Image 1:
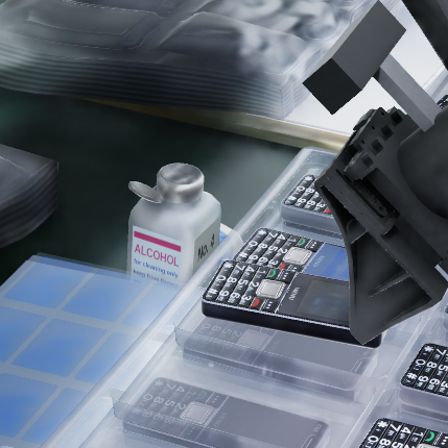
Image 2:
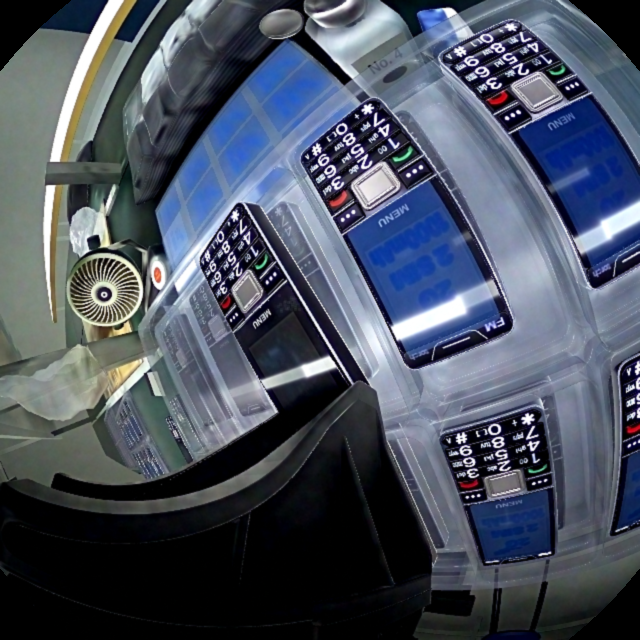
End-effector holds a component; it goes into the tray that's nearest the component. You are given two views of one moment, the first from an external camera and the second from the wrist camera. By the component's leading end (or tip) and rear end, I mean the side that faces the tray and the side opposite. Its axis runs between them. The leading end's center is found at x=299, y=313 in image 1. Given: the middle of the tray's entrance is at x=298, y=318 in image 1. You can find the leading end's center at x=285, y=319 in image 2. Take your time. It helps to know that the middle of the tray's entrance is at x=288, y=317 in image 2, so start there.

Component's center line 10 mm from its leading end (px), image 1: x=299, y=300
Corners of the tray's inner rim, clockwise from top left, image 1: x=221, y=261, x=426, y=311, x=382, y=380, x=167, y=325
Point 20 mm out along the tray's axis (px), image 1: x=299, y=292
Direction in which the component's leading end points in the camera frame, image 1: [-0.04, 0.85, 0.52]
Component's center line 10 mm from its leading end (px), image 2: x=271, y=323
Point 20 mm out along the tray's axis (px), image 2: x=261, y=326
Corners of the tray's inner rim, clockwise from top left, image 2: x=284, y=158, x=418, y=423, x=296, y=446, x=204, y=246
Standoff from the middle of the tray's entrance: 3.4 mm
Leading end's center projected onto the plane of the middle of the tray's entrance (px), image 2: x=289, y=318
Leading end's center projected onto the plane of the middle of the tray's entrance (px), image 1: x=299, y=318

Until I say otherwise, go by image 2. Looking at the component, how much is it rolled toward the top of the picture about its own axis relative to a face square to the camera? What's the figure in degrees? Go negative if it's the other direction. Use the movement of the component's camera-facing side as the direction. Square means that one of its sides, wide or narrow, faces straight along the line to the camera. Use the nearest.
+16

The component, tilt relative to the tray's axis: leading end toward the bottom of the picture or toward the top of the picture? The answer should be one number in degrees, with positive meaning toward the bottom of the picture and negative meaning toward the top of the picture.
-1

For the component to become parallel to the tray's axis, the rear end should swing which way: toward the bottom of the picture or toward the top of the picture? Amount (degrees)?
Up, 1 degree

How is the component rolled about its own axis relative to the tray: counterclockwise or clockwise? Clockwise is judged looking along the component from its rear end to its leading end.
Counterclockwise

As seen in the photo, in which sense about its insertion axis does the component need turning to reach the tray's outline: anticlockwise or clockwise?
clockwise

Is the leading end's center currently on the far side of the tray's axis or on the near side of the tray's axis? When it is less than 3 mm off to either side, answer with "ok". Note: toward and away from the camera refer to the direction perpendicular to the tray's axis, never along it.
ok
